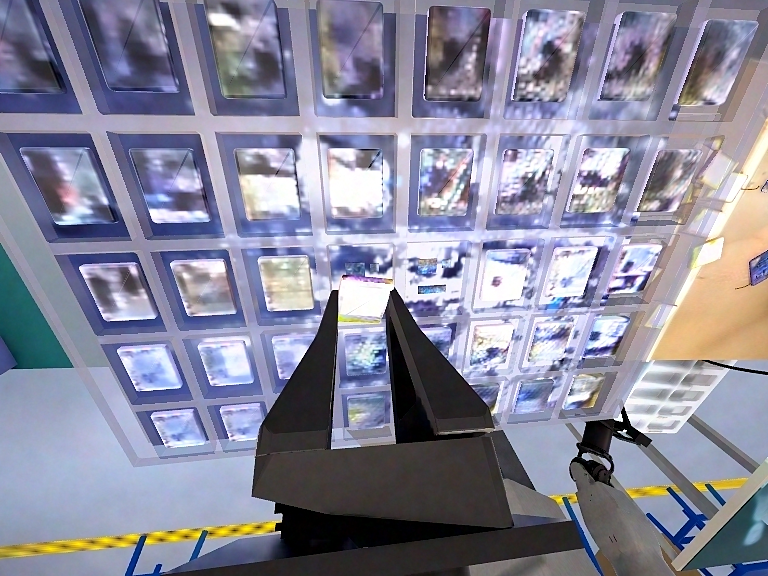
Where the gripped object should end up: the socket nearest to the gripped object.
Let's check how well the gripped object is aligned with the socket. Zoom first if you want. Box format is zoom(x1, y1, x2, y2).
zoom(270, 210, 410, 350)
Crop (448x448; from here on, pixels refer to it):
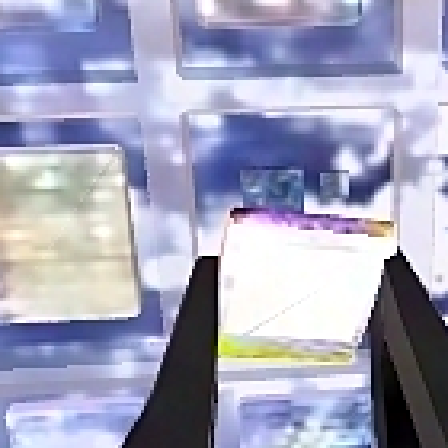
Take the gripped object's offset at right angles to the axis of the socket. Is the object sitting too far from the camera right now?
Yes
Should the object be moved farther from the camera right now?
No
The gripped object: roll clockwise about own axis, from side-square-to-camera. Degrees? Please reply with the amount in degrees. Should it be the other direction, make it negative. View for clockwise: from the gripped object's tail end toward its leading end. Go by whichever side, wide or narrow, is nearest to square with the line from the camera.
14
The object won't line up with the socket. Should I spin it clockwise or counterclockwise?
Spin it 11° counterclockwise.
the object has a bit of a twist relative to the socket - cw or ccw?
cw
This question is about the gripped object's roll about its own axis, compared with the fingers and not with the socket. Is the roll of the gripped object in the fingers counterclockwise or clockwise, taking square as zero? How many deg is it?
clockwise, 7 degrees
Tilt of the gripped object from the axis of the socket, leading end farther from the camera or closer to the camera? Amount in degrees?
closer, 22 degrees
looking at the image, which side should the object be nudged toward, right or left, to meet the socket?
right
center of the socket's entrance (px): (296, 239)
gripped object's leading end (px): (294, 278)
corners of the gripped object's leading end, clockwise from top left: (228, 201), (396, 217), (349, 342), (203, 333)
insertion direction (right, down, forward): [-0.11, -0.43, 0.90]
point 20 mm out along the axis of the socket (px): (302, 293)
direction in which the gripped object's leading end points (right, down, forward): [-0.11, -0.74, 0.67]
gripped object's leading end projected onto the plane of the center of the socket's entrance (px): (292, 249)
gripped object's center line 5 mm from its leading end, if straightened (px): (296, 292)
